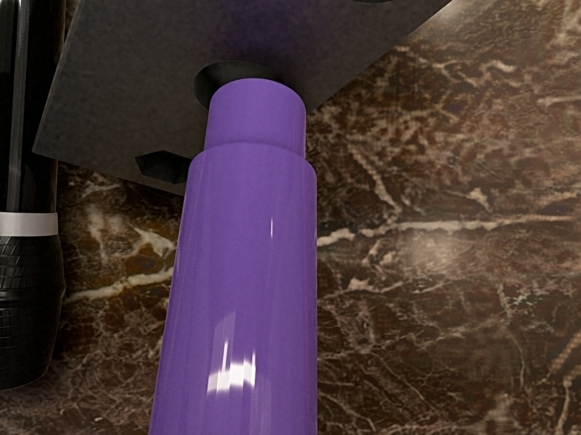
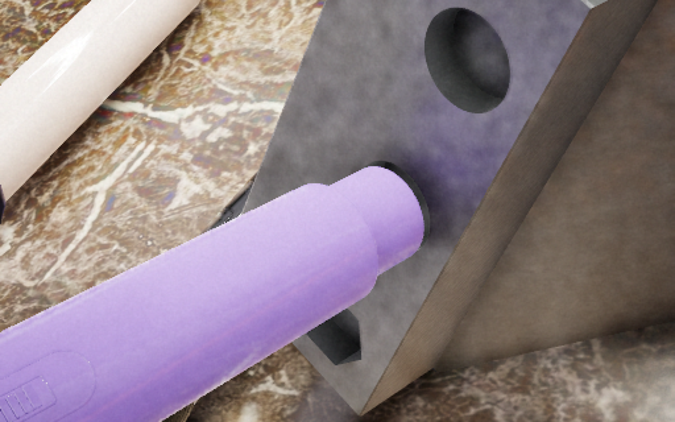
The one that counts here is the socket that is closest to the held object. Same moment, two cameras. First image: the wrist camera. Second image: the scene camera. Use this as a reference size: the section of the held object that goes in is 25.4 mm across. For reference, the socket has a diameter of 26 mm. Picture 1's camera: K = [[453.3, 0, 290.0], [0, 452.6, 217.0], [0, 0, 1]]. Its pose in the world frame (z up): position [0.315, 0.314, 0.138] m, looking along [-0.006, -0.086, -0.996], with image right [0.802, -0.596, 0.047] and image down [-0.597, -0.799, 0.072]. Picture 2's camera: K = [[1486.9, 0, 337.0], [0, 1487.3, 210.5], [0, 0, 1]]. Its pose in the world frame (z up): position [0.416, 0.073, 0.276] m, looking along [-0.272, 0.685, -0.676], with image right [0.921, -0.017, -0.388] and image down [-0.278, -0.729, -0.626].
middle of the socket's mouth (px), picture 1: [240, 93]
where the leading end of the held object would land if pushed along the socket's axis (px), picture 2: [406, 201]
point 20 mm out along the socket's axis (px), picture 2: [339, 236]
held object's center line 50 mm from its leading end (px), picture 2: [245, 289]
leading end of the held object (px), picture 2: [388, 211]
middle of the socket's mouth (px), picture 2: [392, 207]
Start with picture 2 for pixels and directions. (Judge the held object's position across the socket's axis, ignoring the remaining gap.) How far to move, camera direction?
6.2 mm away from the camera.
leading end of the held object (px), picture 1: [258, 107]
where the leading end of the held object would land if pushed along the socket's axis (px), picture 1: [259, 87]
